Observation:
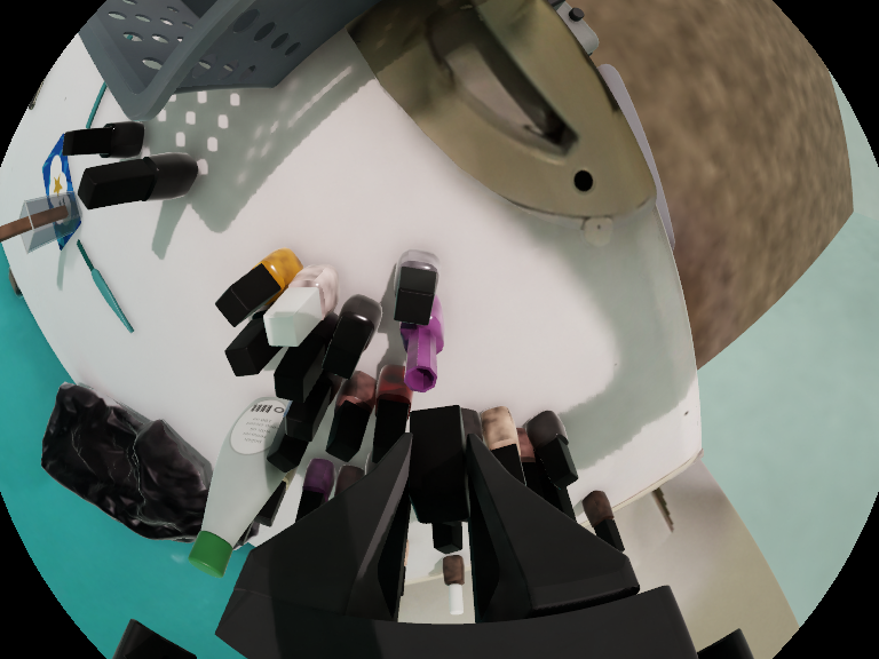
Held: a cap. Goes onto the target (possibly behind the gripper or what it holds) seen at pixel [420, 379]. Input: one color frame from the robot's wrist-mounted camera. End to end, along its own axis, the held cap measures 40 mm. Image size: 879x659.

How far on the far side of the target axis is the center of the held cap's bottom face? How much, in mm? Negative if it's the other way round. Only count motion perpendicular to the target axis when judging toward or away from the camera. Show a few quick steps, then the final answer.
Leading end at [438, 427], target at [420, 379]
Gap along the axis ≈ 24.8 mm
Pushed straight on, it lands at [436, 390]
Its miss has a component of 10.8 px to the far side
Scale that way ≈ 1.8 px/mm
Offset = 10.8 / 1.8 = 6.0 mm
Answer: +6.0
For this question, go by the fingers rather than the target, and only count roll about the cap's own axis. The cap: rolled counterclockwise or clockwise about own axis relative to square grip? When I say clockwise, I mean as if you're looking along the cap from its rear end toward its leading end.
Counterclockwise
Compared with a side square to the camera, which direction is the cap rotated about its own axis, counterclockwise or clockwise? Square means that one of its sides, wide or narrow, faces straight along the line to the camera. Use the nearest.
Counterclockwise
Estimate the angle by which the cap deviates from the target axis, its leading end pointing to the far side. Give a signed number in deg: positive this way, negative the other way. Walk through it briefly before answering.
If it were straight, the cap would be seen about 43° from end-on
It's seen about 39° from end-on
Its rear end leans 43 - 39 = 4° to the near side, so its leading end points to the far side
Answer: +4
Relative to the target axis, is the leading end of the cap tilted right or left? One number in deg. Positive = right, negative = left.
+1
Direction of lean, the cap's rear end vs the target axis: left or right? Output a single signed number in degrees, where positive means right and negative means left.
-1
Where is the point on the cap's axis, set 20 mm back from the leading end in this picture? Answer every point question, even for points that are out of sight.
[439, 463]
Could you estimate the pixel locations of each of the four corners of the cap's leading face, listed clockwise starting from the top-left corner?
[408, 411], [460, 404], [465, 442], [418, 448]
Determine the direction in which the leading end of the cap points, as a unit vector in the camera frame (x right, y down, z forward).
[-0.02, -0.36, 0.93]
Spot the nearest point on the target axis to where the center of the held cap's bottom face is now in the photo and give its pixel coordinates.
[419, 416]
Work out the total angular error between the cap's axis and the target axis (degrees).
5
